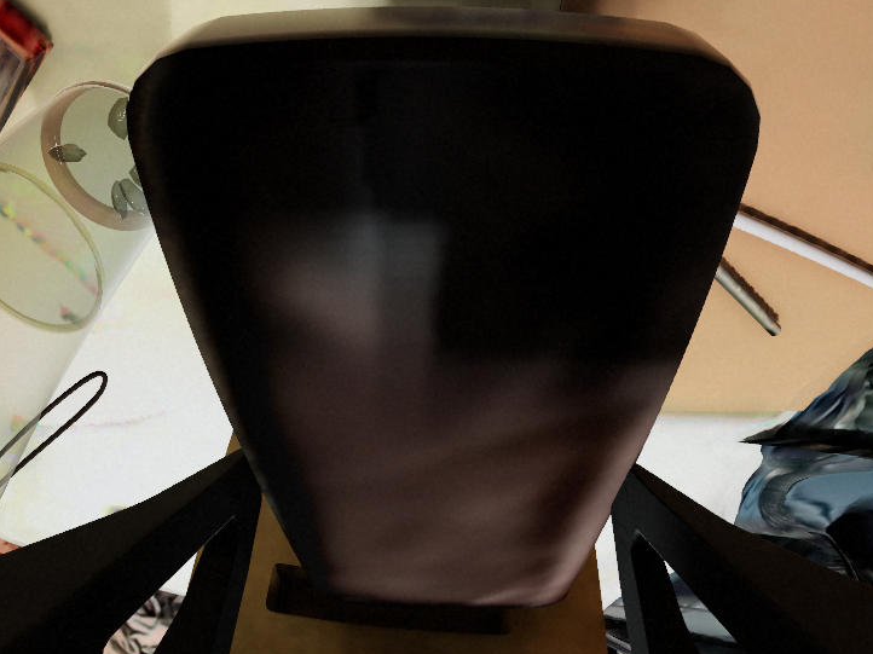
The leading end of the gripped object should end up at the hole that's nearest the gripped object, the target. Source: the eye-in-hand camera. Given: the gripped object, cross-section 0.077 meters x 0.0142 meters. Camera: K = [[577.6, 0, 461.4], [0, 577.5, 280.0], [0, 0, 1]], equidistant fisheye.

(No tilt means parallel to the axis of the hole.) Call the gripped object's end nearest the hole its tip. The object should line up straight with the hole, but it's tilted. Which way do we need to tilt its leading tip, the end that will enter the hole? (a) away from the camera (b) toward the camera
b
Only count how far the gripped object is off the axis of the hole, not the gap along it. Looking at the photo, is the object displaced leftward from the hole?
No
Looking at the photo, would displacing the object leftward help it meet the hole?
Yes
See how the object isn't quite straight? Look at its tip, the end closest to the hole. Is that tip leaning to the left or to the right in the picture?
Right
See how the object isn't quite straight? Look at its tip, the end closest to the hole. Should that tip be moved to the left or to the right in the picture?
Left
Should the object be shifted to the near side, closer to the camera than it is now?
Yes
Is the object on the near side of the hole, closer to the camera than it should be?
No
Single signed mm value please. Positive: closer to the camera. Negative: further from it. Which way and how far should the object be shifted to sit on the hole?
6.6
